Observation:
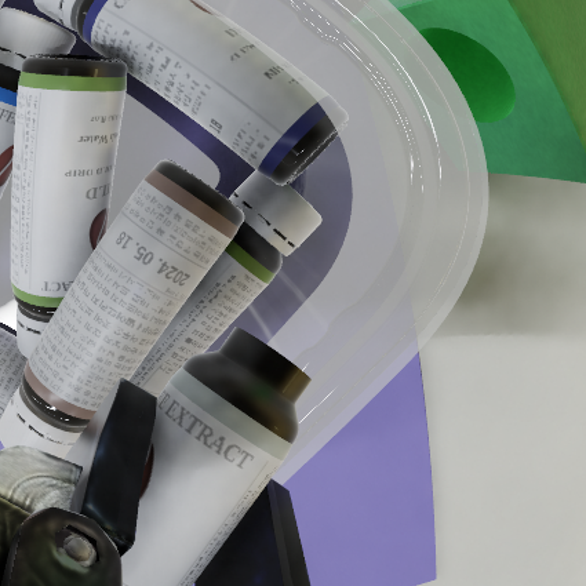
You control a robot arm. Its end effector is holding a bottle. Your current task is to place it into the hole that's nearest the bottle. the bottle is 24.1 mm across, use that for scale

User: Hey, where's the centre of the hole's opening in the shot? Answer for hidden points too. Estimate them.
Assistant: (458, 76)
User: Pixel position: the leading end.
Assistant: (273, 353)
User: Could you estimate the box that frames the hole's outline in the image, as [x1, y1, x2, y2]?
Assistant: [403, 27, 515, 122]
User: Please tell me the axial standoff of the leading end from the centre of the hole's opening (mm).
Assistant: 70 mm
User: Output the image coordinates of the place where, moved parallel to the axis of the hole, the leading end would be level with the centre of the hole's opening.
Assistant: (463, 89)
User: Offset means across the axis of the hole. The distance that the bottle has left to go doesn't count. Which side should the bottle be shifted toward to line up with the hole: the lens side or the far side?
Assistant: the lens side
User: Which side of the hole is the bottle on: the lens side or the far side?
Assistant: the far side
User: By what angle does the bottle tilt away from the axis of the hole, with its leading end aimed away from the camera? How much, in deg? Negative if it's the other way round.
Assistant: -1
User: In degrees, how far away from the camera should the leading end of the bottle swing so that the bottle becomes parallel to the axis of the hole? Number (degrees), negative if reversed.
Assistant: 1
